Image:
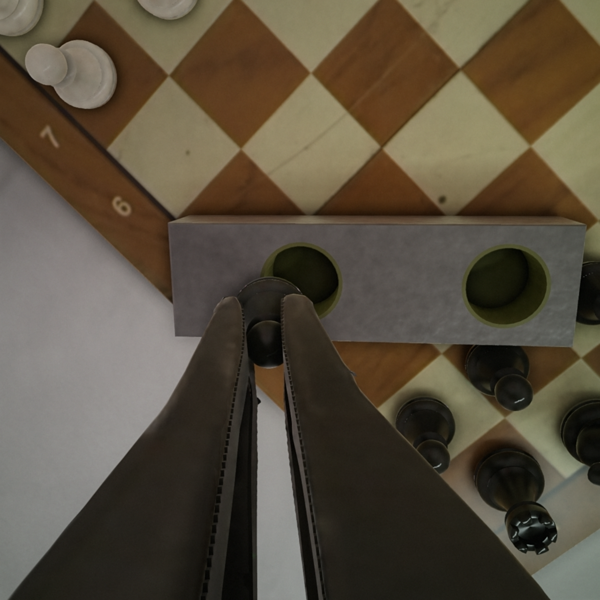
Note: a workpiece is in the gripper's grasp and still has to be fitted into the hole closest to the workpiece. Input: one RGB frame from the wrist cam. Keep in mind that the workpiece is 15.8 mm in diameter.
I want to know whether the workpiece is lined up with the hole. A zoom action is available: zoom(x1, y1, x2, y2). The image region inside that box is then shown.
zoom(200, 200, 390, 390)
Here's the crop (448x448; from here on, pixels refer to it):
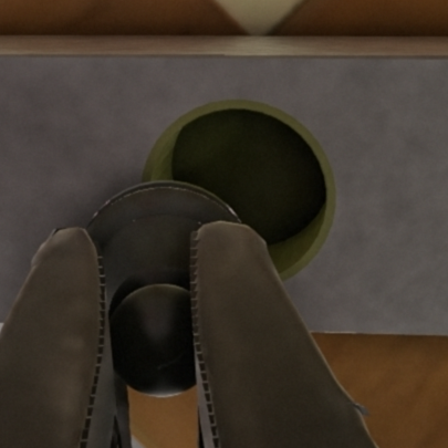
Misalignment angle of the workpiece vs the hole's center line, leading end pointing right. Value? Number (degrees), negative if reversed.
-8.1
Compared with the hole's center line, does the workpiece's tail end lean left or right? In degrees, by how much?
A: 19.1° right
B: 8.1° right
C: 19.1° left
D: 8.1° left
B
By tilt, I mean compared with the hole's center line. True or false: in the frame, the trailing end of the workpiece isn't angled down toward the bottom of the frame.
False
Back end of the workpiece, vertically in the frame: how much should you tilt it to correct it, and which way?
1.7°, up
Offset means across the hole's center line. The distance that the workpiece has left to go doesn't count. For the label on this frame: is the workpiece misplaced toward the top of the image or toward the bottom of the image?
Bottom
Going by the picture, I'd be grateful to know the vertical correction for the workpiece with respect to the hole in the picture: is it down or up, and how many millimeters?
Up, 3.2 mm
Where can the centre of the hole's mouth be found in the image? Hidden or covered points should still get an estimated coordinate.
[237, 197]
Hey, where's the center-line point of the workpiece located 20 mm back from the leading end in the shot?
[161, 341]
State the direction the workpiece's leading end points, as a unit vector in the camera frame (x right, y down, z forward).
[-0.03, -0.27, 0.96]
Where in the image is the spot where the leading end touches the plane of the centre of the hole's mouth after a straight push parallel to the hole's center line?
[187, 227]
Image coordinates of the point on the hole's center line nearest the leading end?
[220, 231]
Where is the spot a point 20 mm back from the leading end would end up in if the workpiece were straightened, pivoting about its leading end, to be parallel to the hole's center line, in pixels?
[124, 333]
